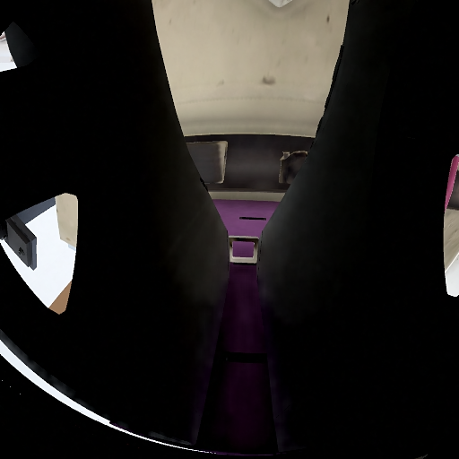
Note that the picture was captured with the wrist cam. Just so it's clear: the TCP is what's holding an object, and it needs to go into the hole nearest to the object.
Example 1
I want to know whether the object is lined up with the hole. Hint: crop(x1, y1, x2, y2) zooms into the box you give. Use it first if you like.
crop(180, 180, 290, 290)
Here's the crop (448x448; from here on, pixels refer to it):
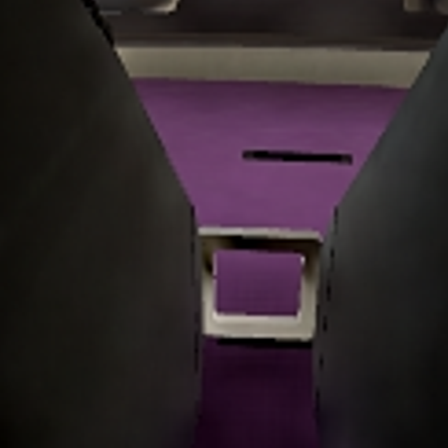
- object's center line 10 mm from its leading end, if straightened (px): (258, 260)
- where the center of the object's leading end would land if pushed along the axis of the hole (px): (255, 354)

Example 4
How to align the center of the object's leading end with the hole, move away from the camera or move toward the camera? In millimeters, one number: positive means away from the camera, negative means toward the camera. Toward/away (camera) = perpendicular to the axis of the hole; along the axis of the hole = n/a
3

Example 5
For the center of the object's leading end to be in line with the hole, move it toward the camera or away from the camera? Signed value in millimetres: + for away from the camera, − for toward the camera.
3

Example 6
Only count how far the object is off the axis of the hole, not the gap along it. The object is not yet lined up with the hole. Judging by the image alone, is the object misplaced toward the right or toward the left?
Toward the left

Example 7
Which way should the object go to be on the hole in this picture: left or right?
right
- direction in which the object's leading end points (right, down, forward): [0.00, 0.89, 0.46]
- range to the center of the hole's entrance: 10.2 cm

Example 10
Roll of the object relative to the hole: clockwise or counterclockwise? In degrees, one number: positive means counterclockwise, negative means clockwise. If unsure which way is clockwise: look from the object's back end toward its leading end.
1

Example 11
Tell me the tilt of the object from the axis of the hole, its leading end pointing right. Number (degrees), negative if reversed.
0
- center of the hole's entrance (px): (297, 339)
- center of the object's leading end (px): (255, 333)
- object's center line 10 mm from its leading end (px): (258, 259)
